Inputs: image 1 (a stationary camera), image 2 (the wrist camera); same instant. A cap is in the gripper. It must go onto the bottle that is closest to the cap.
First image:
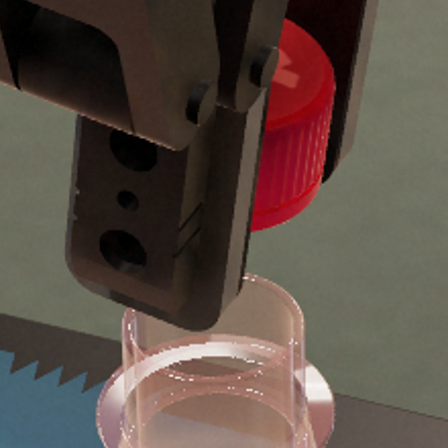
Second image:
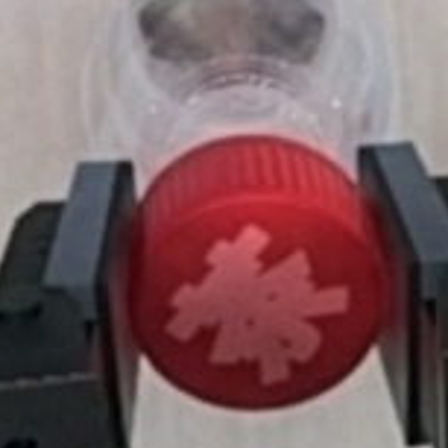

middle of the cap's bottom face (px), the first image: (209, 161)
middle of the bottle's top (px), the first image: (212, 324)
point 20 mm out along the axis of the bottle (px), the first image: (210, 204)
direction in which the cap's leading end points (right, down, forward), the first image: [-0.14, 0.74, 0.65]
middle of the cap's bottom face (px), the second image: (251, 245)
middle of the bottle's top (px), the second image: (248, 186)
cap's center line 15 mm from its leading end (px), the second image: (256, 305)
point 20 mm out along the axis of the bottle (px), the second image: (250, 227)
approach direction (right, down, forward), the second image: [0.00, -0.06, 1.00]
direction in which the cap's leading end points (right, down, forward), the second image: [-0.02, -0.20, 0.98]
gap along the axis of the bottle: 27 mm
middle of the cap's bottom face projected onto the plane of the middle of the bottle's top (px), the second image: (247, 187)
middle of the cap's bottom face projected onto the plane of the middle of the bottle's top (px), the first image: (213, 324)
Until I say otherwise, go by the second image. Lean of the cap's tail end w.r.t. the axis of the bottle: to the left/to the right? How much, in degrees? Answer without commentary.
right, 1 degree
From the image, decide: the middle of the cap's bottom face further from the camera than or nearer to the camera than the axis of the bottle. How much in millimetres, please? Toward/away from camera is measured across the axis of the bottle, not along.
0 mm
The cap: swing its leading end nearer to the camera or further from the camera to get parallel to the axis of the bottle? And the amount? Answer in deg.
further, 9 degrees
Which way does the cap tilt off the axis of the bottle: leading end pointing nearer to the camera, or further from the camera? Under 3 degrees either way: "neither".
nearer
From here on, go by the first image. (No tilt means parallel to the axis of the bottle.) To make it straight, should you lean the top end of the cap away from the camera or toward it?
away
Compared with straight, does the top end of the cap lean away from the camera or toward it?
toward
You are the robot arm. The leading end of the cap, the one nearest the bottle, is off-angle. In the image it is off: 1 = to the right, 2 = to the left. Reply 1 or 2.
2
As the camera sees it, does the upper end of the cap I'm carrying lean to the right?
Yes
